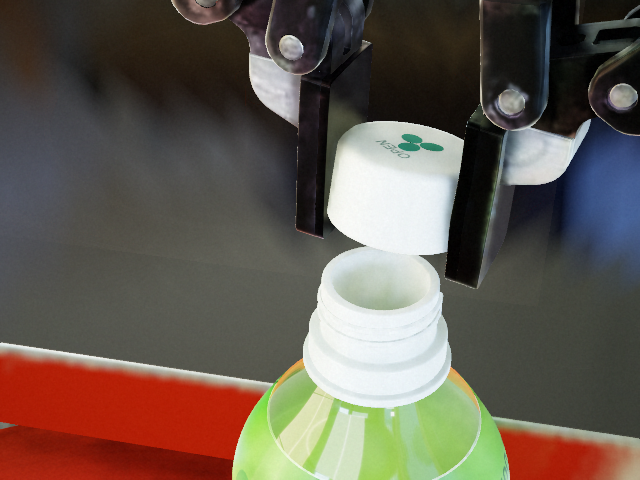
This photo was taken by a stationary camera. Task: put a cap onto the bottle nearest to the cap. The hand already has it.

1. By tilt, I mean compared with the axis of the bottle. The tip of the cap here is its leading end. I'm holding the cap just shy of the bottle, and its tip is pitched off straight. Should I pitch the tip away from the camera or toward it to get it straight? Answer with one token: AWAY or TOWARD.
AWAY
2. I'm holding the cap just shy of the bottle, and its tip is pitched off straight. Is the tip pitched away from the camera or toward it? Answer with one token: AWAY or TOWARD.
TOWARD
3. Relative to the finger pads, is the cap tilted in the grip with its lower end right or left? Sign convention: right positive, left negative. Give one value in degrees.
0
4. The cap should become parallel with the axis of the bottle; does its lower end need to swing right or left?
right
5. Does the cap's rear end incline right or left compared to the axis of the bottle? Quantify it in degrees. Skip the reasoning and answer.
7° right
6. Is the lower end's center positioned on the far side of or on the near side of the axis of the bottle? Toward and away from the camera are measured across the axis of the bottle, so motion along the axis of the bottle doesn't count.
far side
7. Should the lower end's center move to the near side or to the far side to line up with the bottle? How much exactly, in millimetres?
5 mm to the near side
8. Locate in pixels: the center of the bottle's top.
(380, 279)
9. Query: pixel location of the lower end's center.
(397, 223)
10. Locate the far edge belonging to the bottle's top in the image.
(383, 244)
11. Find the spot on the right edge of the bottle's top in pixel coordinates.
(440, 282)
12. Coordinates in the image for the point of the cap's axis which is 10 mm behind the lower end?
(405, 179)
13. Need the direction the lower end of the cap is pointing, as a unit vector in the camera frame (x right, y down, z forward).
[-0.14, 0.89, 0.44]
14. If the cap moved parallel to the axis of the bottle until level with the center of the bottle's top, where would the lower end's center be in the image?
(394, 265)
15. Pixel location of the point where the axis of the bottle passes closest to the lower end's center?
(383, 236)
